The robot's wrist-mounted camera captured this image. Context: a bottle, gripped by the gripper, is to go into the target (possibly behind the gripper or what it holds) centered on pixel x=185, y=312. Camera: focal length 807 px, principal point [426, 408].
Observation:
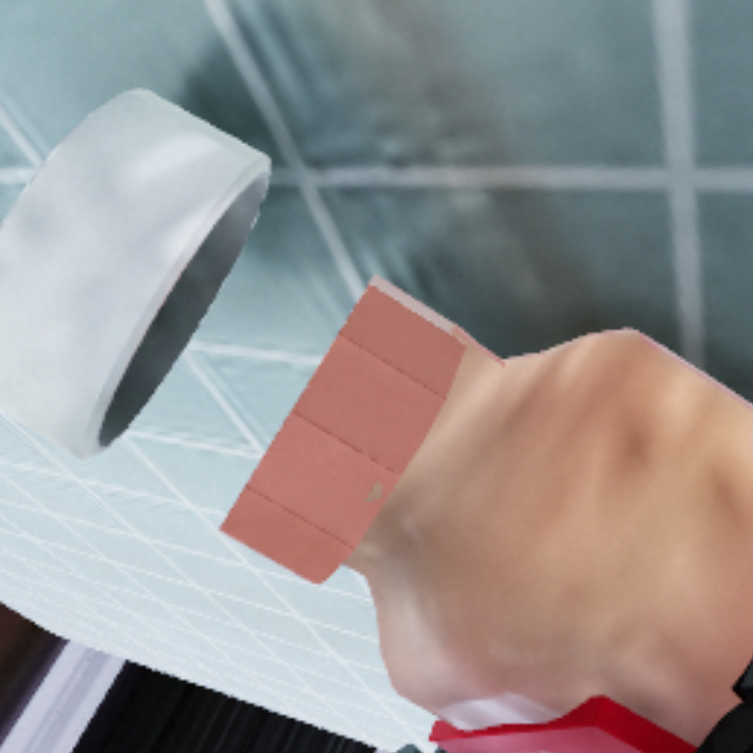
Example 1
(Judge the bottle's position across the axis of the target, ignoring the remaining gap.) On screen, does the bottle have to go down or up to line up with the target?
Up
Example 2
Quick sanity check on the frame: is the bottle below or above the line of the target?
Below
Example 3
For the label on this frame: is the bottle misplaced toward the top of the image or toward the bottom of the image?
Bottom
